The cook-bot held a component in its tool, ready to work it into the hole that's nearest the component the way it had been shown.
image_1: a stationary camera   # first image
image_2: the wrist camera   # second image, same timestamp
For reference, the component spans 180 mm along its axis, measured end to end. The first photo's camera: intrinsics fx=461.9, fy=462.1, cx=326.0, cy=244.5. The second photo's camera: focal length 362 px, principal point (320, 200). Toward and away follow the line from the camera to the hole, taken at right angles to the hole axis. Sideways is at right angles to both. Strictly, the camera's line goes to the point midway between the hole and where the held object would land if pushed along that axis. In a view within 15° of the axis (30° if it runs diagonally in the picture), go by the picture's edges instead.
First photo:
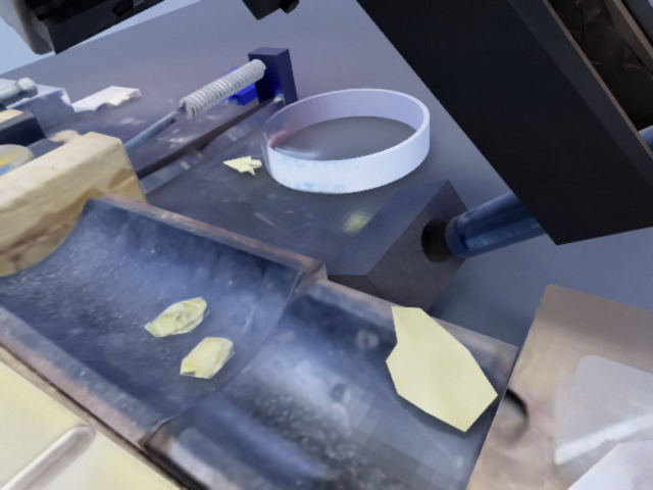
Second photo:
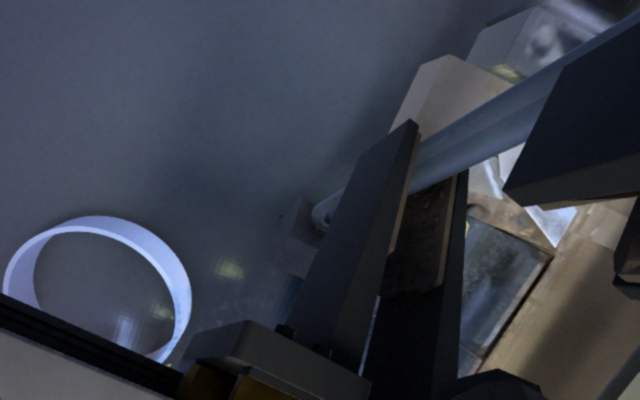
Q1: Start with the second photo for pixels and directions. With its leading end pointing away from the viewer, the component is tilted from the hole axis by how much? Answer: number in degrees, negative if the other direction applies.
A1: 12

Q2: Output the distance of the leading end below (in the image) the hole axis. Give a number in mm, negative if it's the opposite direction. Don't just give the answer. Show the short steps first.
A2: Leading end at (324, 217), hole at (328, 233)
Gap along the axis ≈ 4.3 mm
Pushed straight in, it lands at (319, 221)
Its miss has a component of 14.7 px toward the top of the picture
Scale that way ≈ 2.1 px/mm
Offset = 14.7 / 2.1 = 7.0 mm
Final answer: -7.0

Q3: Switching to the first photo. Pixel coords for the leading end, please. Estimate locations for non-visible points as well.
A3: (463, 237)

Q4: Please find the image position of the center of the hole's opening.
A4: (438, 241)

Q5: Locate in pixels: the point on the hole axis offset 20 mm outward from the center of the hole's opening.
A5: (487, 237)

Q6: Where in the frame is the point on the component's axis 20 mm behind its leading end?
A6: (504, 221)

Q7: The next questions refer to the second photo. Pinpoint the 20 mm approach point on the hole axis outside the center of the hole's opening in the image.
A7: (353, 212)

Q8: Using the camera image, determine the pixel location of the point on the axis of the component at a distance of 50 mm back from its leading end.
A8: (395, 179)

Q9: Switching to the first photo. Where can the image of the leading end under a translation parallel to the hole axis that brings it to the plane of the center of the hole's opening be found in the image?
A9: (453, 238)

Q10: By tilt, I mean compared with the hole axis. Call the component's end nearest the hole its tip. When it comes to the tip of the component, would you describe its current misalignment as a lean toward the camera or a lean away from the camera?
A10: Away

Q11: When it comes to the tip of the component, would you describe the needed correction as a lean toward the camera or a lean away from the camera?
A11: Toward
